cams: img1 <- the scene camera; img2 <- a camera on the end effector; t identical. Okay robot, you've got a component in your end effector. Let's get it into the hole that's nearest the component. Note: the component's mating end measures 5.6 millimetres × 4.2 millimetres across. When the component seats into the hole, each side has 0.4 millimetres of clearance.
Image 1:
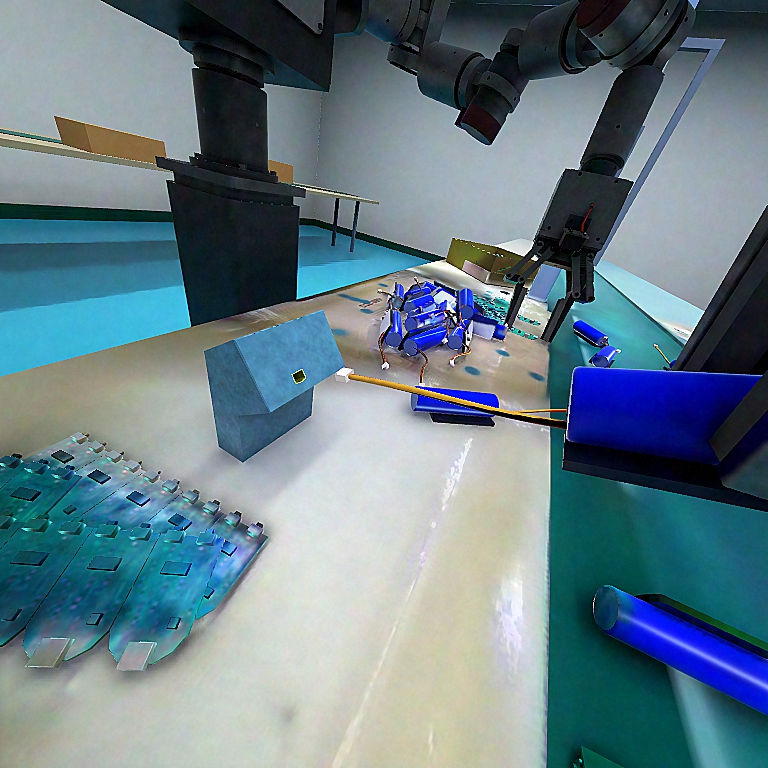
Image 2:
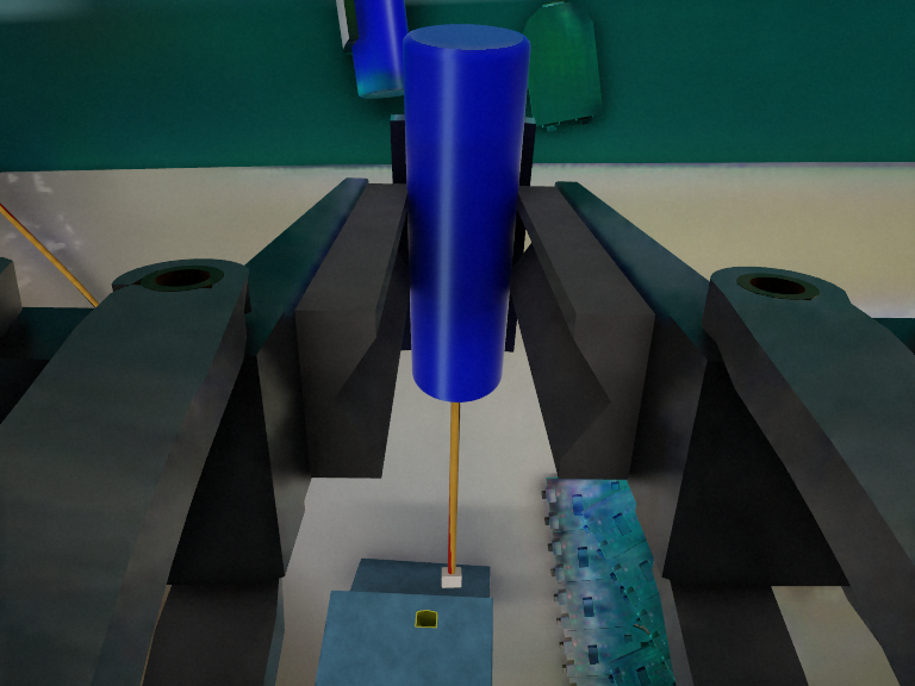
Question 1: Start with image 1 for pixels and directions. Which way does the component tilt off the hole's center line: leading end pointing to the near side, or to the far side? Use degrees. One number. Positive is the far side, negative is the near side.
-3

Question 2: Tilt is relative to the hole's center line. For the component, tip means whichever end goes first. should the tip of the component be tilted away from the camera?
yes

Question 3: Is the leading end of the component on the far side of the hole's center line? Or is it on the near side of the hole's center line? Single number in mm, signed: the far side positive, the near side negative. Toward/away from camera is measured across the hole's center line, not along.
-7.9

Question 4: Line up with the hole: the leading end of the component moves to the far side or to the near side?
Far side

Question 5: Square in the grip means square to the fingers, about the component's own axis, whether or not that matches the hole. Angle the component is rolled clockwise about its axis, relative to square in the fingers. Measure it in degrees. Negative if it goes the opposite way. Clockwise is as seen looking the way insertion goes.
-2

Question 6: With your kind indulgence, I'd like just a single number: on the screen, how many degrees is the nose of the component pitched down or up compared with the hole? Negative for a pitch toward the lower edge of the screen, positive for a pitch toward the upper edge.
+12°
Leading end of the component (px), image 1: (339, 374)
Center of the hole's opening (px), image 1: (299, 376)
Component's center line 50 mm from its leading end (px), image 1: (465, 387)
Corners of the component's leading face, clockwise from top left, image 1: (334, 373), (342, 367), (344, 375), (336, 381)
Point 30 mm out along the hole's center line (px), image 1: (343, 368)
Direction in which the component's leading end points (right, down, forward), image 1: [-0.85, -0.09, 0.52]
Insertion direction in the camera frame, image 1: [-0.80, 0.11, 0.59]
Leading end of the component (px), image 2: (451, 582)
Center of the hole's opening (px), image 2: (426, 618)
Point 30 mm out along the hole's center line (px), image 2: (423, 586)
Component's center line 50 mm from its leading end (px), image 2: (454, 465)
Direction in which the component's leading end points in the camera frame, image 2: [-0.02, 0.79, 0.61]
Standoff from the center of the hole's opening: 34.4 mm
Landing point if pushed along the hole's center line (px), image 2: (451, 619)
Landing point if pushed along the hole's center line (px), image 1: (286, 383)

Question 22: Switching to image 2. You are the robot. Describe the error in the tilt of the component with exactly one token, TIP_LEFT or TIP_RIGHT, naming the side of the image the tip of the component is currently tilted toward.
TIP_LEFT

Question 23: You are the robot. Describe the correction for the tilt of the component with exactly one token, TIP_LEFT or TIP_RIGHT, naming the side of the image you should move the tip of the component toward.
TIP_RIGHT
